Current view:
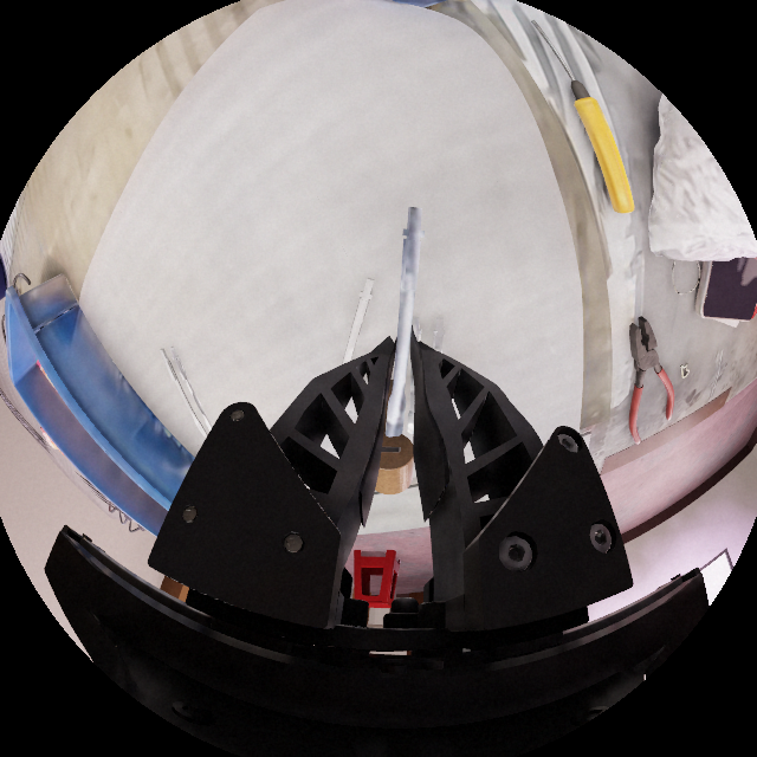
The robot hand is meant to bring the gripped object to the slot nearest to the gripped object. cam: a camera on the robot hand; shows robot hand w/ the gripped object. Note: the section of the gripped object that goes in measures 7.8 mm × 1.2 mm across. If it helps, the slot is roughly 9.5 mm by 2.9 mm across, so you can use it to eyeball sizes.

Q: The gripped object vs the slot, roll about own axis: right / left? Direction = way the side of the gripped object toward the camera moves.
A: right
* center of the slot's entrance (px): (389, 449)

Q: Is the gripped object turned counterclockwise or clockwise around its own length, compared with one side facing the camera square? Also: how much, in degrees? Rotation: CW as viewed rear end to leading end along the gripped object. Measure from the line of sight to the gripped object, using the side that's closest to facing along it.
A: counterclockwise, 18°

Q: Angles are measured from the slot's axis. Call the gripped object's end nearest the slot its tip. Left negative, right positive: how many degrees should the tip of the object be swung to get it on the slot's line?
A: 6°

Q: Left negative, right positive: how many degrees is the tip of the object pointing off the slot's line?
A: -6°
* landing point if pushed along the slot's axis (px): (393, 454)
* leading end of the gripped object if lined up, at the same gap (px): (388, 431)
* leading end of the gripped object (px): (393, 436)
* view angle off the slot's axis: 40°
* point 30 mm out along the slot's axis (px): (387, 403)
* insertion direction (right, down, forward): [0.05, 0.82, 0.58]
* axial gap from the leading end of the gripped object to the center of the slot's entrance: 13.1 mm
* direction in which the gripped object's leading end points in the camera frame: [-0.05, 0.87, 0.49]
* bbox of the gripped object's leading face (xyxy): [385, 434, 401, 437]

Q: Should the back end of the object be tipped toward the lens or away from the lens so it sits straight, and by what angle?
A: Toward the lens, 6°

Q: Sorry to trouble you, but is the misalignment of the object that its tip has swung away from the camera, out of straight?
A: No
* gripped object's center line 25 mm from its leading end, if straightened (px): (392, 392)

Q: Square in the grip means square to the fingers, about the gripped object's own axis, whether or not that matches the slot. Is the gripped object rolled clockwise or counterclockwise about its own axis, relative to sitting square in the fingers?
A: counterclockwise

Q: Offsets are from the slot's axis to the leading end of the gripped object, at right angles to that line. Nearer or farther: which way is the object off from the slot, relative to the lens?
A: Nearer
